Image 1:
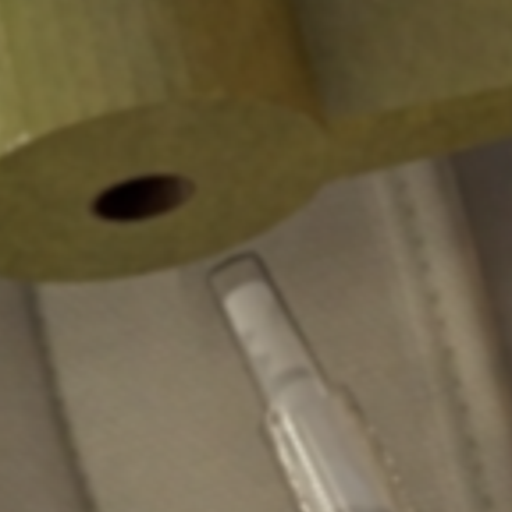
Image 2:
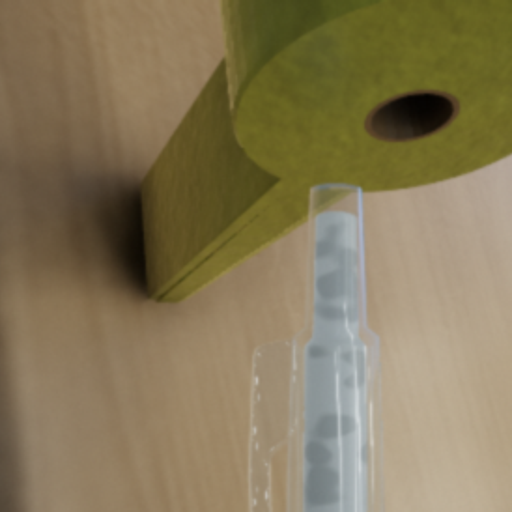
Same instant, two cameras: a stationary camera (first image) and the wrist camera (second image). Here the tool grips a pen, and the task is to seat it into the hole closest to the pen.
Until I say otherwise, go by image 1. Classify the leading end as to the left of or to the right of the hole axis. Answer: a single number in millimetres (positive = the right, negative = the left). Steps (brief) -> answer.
Leading end at (230, 265), hole at (141, 198)
Gap along the axis ≈ 6.0 mm
Pushed straight in, it lands at (216, 209)
Its miss has a component of 70.2 px to the right
Scale that way ≈ 10.53 px/mm
Offset = 70.2 / 10.53 = 6.7 mm
=> 6.7
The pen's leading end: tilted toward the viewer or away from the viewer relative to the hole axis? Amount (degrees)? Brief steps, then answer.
If it were straight, the pen would be seen about 68° from end-on
It's seen about 70° from end-on
Its rear end leans 70 - 68 = 2° away from the viewer, so its leading end points toward the viewer
=> 2 degrees toward
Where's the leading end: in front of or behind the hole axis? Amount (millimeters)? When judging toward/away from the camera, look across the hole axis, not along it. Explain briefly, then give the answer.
Image 1: leading end at (230, 265), hole at (141, 198)
Image 2: leading end at (336, 187), hole at (411, 117)
Let g be the gap along the axis, d the offset away from image 1's camera, and s the offset to the right in image 1
s ≈ 6.7 mm
In image 1 it looks 8.1 mm out along the axis: 0.91 g + 0.41 d - 0.01 s = 8.1
In image 2 it looks 5.3 mm out along the axis: 0.87 g - 0.34 d + 0.34 s = 5.3
Solving: g = 6.0 mm, d = 6.5 mm
=> 6.5 mm behind
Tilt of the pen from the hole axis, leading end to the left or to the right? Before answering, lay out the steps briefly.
Leading end at (230, 265)
20 mm back along its center line: (321, 445)
If it were straight, that would be at (279, 458)
The difference has a component of 44.0 px to the right
At about 10.77 px/mm, that's 44.0 / 10.77 = 4.1 mm
Its rear end leans asin(4.1 / 20) = 12° that way, so its leading end points to the left
=> Left
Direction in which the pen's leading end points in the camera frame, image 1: [-0.43, -0.86, 0.26]
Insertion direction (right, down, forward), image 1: [-0.24, -0.92, 0.30]
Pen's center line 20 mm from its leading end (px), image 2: (336, 375)
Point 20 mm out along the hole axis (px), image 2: (445, 296)
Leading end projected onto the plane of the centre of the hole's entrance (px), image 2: (328, 137)
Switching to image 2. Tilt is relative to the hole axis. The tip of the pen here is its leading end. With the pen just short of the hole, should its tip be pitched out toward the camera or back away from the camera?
Back away from the camera
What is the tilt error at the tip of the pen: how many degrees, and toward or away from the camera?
8° toward the camera
